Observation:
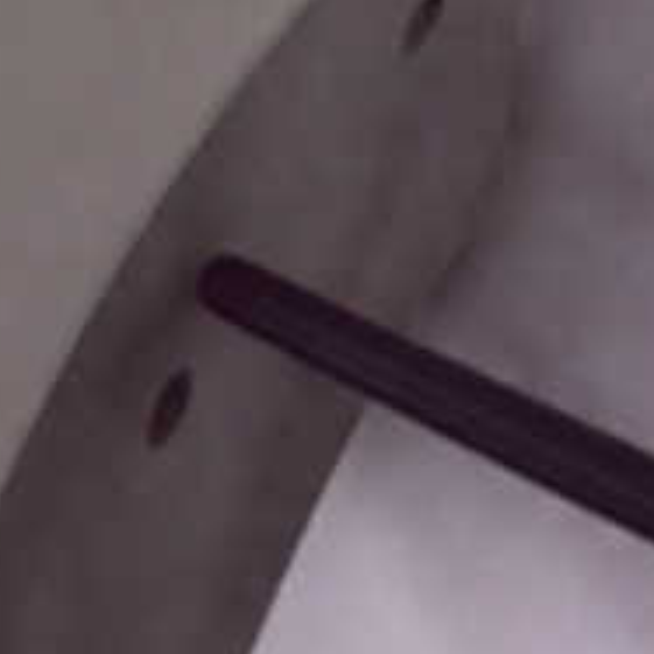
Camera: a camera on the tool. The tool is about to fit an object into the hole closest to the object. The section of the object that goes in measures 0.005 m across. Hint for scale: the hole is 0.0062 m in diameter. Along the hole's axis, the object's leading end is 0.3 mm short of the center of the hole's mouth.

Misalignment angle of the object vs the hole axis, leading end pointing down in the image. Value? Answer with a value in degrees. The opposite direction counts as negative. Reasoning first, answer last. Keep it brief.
Leading end at [202, 273]
30 mm back along its center line: [582, 462]
If it were straight, that would be at [583, 459]
The difference has a component of 1.2 px down in the image
At about 15.42 px/mm, that's 1.2 / 15.42 = 0.1 mm
Its rear end leans asin(0.1 / 30) = 0° that way
Final answer: 0
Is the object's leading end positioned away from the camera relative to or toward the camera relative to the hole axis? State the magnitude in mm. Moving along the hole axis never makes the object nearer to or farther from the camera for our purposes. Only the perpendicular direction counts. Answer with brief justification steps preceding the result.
Leading end at [202, 273], hole at [170, 408]
Gap along the axis ≈ 0.3 mm
Pushed straight in, it lands at [198, 271]
Its miss has a component of 33.1 px toward the camera
Scale that way ≈ 5.3 px/mm
Offset = 33.1 / 5.3 = 6.2 mm
Final answer: toward, 6.2 mm
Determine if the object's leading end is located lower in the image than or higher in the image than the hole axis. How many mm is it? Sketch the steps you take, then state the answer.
Leading end at [202, 273], hole at [170, 408]
Gap along the axis ≈ 0.3 mm
Pushed straight in, it lands at [198, 271]
Its miss has a component of 134.6 px up in the image
Scale that way ≈ 15.01 px/mm
Offset = 134.6 / 15.01 = 9.0 mm
Final answer: higher, 9.0 mm
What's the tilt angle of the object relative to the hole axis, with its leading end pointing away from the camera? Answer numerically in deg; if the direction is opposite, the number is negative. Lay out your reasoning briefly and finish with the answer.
If it were straight, the object would be seen about 66° from end-on
It's seen about 69° from end-on
Its rear end leans 69 - 66 = 3° away from the camera, so its leading end points toward the camera
Final answer: -3
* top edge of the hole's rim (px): [189, 367]
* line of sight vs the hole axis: 67 degrees
